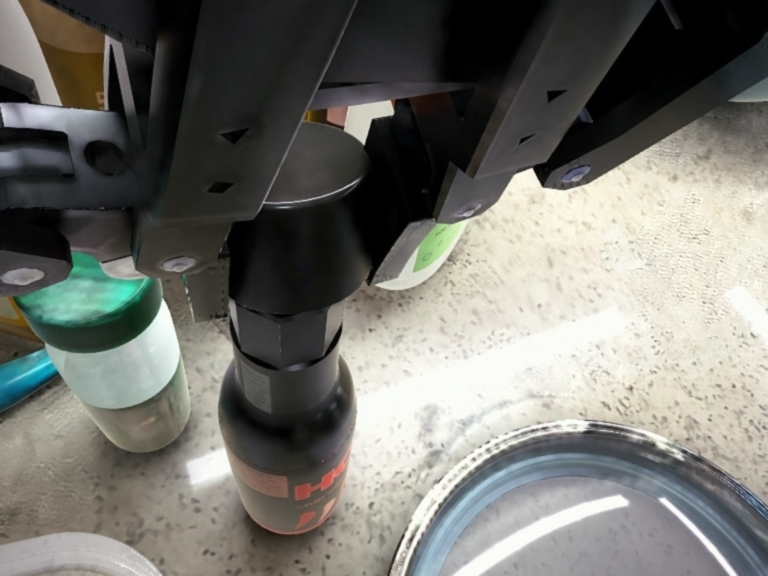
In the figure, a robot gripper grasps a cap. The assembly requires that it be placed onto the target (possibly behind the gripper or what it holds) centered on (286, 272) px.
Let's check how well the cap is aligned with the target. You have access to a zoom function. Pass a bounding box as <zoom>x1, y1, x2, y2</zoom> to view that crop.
<zoom>160, 170, 470, 480</zoom>
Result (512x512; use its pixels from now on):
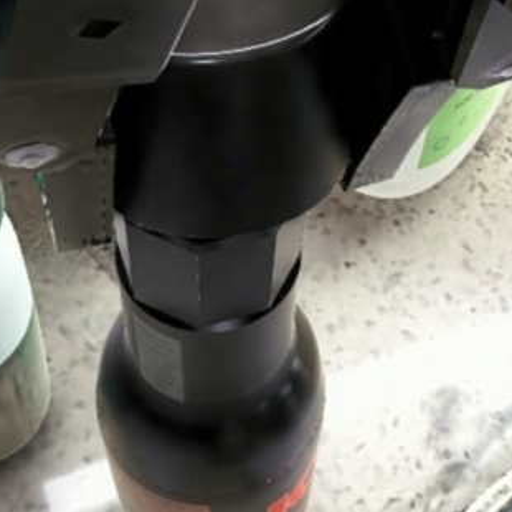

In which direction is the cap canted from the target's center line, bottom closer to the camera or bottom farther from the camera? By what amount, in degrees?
Closer, 14 deg

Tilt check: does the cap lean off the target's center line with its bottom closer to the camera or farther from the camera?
Closer

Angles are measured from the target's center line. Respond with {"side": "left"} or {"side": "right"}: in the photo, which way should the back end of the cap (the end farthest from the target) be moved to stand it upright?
{"side": "right"}

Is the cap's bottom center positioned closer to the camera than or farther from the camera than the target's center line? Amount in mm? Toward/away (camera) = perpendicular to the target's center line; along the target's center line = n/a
Closer, 5.1 mm

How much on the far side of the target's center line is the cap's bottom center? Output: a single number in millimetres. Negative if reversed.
-5.1

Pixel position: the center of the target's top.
[209, 168]

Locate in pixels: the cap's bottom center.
[222, 150]

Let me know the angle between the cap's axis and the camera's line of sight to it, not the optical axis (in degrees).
52 deg

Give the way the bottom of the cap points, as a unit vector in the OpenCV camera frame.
[-0.04, 0.75, 0.66]

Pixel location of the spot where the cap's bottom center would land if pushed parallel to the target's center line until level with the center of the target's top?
[221, 198]
